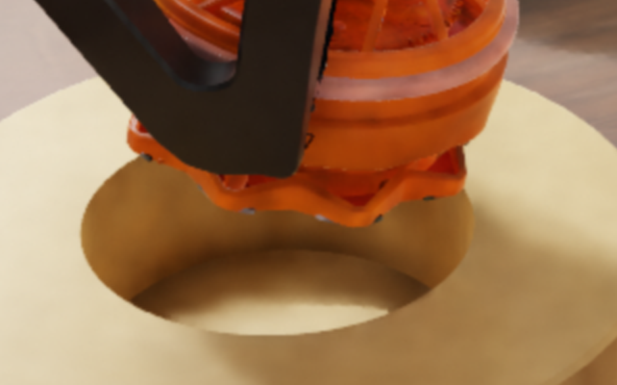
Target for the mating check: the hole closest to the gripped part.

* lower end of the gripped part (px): (297, 120)
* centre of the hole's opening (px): (276, 220)
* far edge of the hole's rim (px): (273, 121)
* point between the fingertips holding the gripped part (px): (303, 64)
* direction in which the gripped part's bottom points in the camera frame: [-0.11, 0.83, 0.54]
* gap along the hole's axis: 15 mm
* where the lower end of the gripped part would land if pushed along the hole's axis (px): (300, 212)
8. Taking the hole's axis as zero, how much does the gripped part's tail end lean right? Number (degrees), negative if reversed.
10
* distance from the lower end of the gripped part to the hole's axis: 4 mm
